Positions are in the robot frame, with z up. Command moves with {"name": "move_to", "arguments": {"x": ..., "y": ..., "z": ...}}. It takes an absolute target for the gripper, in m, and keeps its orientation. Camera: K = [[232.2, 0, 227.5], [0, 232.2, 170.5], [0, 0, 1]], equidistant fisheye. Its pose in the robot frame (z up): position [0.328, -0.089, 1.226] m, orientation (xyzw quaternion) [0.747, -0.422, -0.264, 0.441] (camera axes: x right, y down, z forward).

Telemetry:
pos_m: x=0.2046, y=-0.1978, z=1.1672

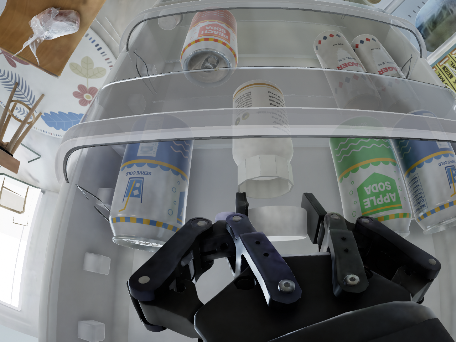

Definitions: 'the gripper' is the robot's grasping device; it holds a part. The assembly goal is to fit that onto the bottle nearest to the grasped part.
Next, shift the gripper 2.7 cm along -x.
{"name": "move_to", "arguments": {"x": 0.1776, "y": -0.1978, "z": 1.1672}}
